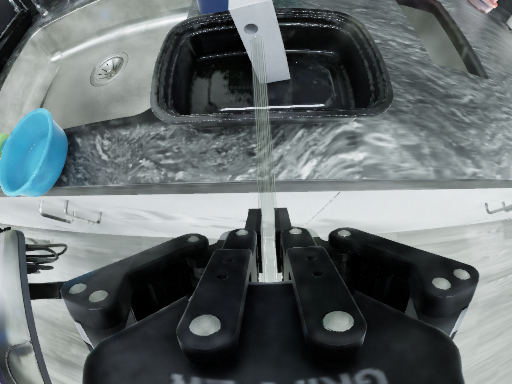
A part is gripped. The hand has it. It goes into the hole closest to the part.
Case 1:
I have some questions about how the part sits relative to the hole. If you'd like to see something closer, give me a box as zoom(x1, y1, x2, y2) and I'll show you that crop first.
zoom(210, 0, 310, 100)
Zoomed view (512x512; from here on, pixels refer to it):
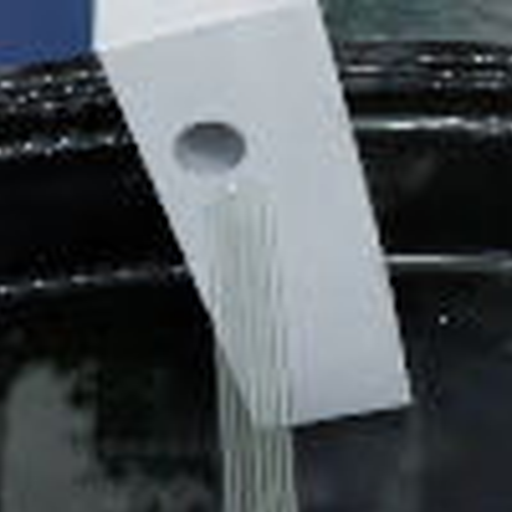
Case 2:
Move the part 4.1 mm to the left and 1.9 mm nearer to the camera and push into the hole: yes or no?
Yes. It's already straight, so go ahead.
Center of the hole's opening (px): (209, 149)
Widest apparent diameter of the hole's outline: 75 px
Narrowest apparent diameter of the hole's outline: 55 px
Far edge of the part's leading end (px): (240, 226)
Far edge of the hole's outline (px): (212, 176)
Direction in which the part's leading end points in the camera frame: [-0.04, -0.96, 0.28]
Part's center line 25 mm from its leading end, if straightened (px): (248, 303)
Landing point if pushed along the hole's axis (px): (234, 155)
